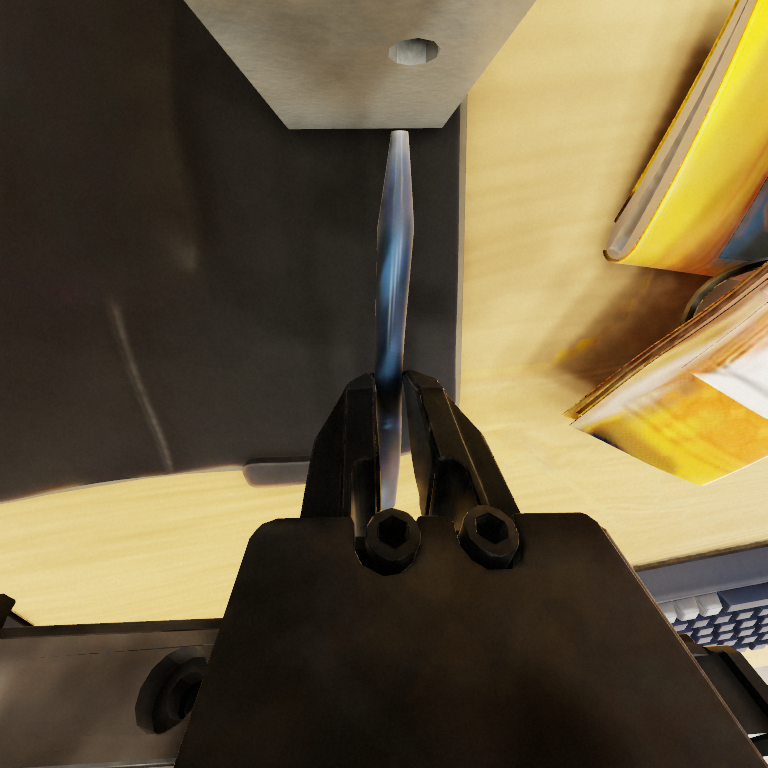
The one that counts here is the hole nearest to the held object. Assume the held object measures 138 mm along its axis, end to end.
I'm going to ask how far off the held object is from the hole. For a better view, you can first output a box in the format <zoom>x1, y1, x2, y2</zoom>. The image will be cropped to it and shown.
<zoom>190, 0, 600, 410</zoom>
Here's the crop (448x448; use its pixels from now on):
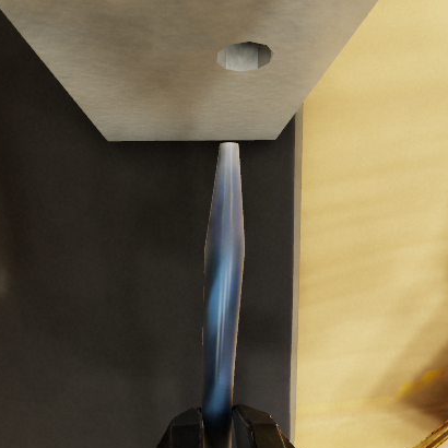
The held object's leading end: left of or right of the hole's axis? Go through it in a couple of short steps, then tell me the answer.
Leading end at (229, 143), hole at (244, 57)
Gap along the axis ≈ 12.8 mm
Pushed straight in, it lands at (229, 58)
Its miss has a component of 15.2 px left
Scale that way ≈ 5.23 px/mm
Offset = 15.2 / 5.23 = 2.9 mm
=> left
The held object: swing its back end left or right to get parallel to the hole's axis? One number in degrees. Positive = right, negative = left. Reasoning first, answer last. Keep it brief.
Leading end at (229, 143)
50 mm back along its center line: (222, 364)
If it were straight, that would be at (227, 370)
The difference has a component of 5.8 px left
At about 3.46 px/mm, that's 5.8 / 3.46 = 1.7 mm
Its back end leans asin(1.7 / 50) = 2° that way, so its leading end points right
=> 2
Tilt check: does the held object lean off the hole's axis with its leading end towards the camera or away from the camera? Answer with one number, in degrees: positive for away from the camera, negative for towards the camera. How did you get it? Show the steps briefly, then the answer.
Leading end at (229, 143)
50 mm back along its center line: (222, 364)
If it were straight, that would be at (227, 370)
The difference has a component of 5.0 px away from the camera
At about 1.13 px/mm, that's 5.0 / 1.13 = 4.4 mm
Its back end leans asin(4.4 / 50) = 5° that way, so its leading end points towards the camera
=> -5
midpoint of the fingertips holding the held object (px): (216, 411)
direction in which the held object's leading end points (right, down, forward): [0.01, -0.84, -0.55]
